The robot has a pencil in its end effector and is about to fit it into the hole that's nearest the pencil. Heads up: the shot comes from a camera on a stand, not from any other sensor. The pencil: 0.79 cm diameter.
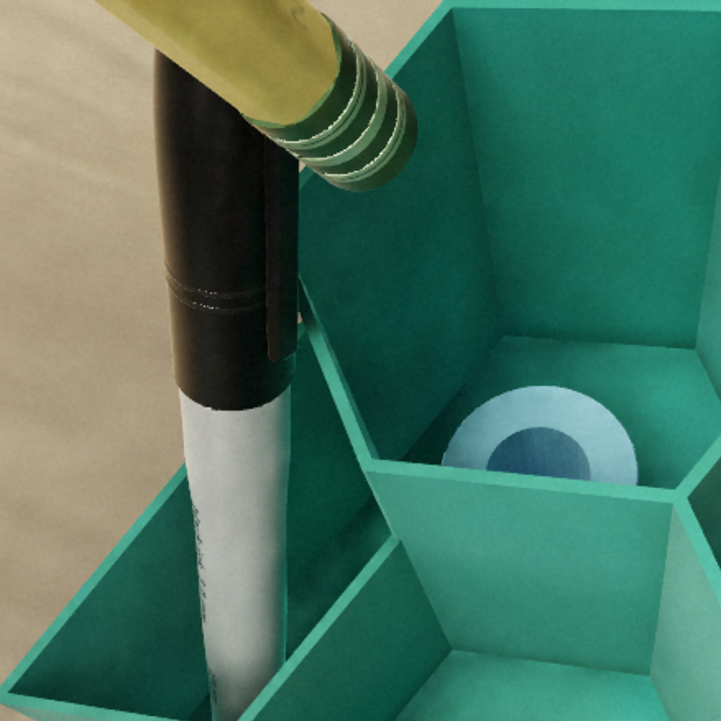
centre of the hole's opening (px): [537, 475]
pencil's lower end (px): [367, 138]
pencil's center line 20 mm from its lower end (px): [248, 36]
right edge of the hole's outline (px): [589, 464]
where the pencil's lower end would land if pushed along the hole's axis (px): [472, 513]
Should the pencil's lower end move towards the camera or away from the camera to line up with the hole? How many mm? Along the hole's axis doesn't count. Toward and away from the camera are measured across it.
away, 3.1 mm
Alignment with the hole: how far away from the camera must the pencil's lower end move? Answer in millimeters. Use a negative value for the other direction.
3.1
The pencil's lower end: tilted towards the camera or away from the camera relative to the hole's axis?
away
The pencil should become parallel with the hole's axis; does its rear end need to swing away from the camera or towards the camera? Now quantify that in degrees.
away, 9.0 degrees
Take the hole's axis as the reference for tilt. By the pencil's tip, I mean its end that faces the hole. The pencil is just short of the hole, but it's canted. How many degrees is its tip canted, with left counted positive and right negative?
-14.0°
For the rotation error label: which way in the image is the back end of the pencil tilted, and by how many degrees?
Left, 14.0°
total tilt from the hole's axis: 16.6 degrees
